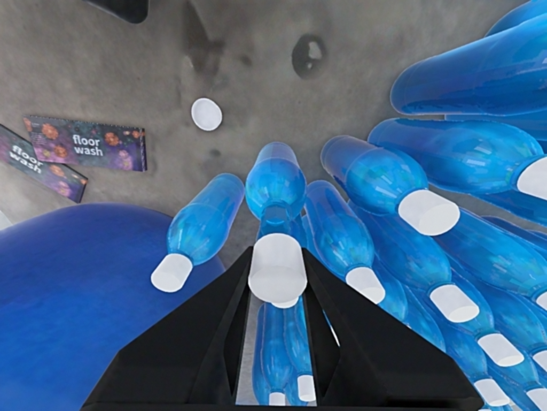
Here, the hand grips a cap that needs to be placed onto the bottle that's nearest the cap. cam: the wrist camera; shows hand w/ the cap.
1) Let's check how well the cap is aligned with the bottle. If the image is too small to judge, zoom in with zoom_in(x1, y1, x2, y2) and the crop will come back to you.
zoom_in(230, 160, 360, 290)
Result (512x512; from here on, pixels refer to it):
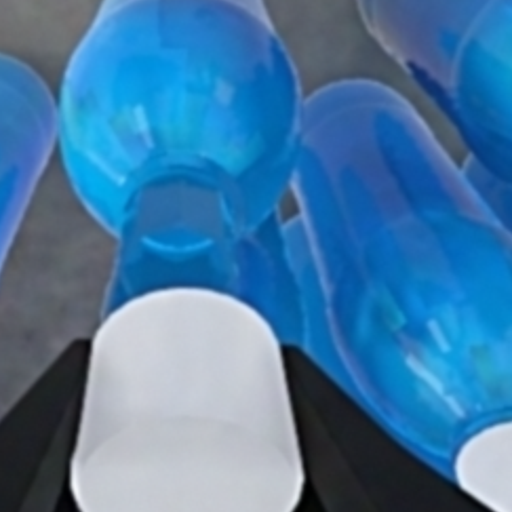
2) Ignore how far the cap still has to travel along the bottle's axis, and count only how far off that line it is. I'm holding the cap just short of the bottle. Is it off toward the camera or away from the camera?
It's off toward the camera.
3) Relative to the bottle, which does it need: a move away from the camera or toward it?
away
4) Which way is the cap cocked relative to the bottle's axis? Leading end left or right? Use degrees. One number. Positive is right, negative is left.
-1
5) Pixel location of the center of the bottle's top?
(177, 273)
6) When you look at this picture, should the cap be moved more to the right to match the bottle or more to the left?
left
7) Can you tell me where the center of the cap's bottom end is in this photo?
(185, 366)
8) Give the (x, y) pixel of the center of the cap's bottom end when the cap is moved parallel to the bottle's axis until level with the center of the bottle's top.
(185, 250)
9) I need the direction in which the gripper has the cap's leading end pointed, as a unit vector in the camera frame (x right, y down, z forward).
[0.01, -0.46, 0.89]
